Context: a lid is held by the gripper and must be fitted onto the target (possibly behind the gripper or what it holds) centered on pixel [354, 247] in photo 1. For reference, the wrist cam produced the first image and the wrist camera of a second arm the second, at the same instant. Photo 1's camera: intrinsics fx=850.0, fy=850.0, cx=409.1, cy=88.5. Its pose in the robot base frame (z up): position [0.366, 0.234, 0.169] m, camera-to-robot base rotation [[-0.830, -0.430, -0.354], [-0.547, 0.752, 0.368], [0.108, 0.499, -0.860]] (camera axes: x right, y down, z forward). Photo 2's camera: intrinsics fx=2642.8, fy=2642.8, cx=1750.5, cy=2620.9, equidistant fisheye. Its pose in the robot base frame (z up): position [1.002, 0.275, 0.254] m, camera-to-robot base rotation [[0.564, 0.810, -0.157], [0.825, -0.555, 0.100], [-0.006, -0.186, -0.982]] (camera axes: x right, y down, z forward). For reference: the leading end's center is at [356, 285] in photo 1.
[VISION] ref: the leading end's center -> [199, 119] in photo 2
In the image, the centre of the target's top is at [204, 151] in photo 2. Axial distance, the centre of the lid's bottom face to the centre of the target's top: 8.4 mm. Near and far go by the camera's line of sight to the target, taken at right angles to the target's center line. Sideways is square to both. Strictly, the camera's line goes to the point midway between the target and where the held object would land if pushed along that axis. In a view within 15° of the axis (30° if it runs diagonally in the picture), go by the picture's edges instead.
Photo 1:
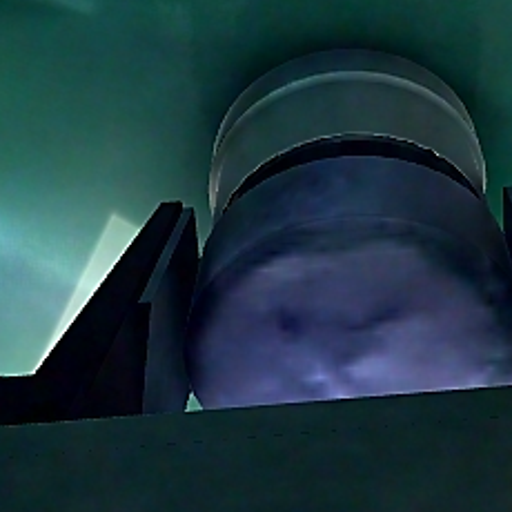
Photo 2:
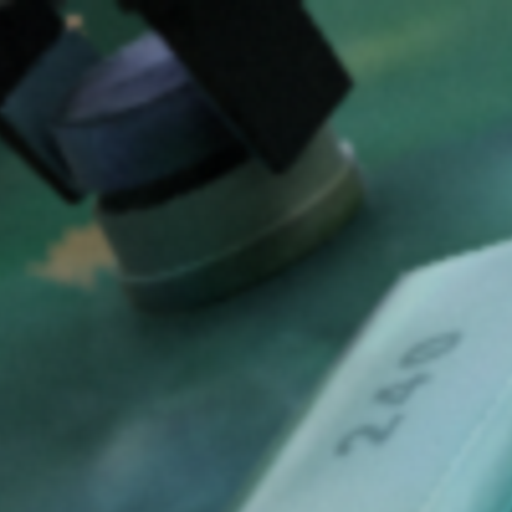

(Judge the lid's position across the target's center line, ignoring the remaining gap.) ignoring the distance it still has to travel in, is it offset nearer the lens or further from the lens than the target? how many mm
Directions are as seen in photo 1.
further from the lens, 2.6 mm
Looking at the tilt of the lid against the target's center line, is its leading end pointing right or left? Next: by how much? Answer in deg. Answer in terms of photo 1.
Right, 2°
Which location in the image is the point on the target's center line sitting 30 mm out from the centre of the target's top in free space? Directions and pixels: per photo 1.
[363, 360]
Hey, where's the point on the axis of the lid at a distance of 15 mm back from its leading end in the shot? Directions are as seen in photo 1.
[358, 341]
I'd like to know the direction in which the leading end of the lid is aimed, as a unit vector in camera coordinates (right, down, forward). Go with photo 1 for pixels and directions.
[-0.08, -0.49, 0.87]
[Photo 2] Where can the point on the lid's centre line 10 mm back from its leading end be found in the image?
[185, 88]
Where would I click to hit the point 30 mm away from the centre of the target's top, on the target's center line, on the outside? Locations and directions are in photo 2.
[160, 56]
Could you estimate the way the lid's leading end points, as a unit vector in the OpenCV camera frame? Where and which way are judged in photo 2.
[-0.02, 0.16, 0.99]
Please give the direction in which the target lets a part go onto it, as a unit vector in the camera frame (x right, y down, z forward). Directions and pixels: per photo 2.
[0.01, 0.19, 0.98]
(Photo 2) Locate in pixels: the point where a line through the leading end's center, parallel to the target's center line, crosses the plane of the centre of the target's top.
[212, 145]
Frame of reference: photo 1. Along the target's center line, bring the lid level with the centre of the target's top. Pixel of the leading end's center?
[354, 257]
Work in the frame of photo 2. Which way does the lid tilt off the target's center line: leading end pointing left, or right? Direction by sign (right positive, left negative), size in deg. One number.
0
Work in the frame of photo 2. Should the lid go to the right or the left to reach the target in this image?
The left
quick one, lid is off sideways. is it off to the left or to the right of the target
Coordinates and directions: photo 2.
to the right
